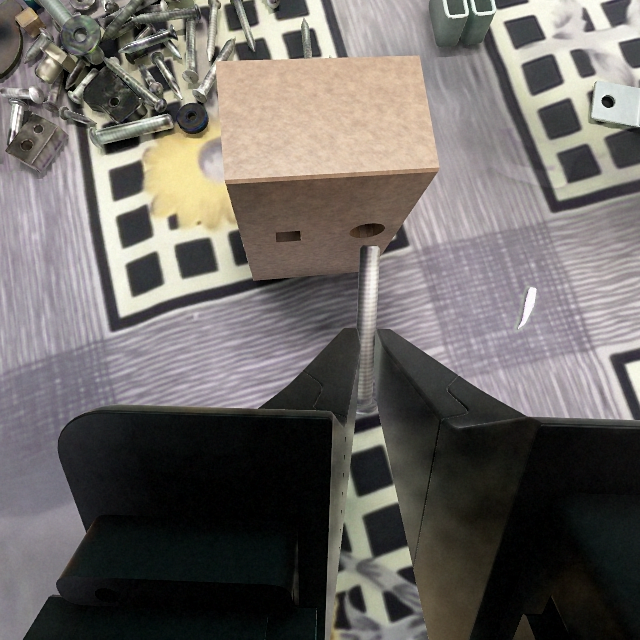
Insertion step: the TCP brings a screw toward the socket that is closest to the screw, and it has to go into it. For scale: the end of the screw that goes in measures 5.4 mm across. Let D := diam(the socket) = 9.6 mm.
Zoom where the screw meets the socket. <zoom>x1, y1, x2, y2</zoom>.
<zoom>290, 170, 480, 360</zoom>
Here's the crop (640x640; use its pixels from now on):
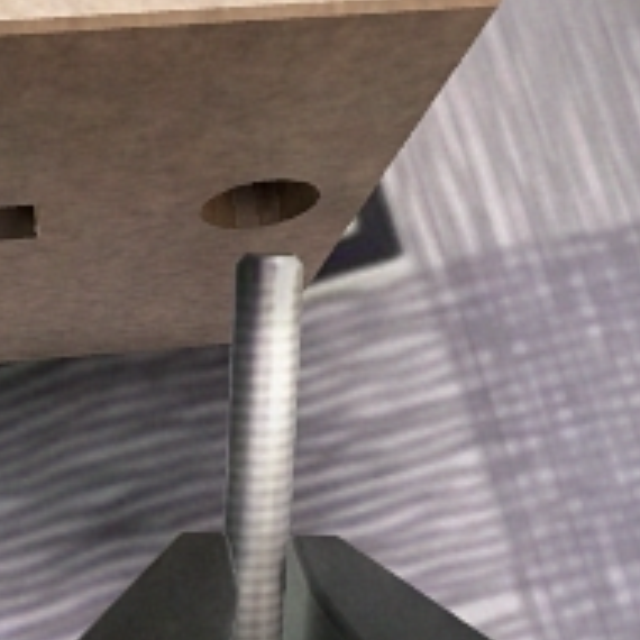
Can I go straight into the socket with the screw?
Not yet. Tilt the screw's back end 11° right and 23° to the near side, pivoting on its leading end. Then guide it straight in.
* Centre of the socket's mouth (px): [259, 205]
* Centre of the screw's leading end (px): [269, 254]
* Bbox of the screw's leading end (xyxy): [235, 252, 304, 256]
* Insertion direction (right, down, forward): [-0.11, -0.98, 0.17]
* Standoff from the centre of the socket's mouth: 4.2 mm
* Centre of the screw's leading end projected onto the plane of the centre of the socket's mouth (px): [262, 205]
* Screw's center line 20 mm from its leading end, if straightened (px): [304, 499]
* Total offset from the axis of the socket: 0.3 mm
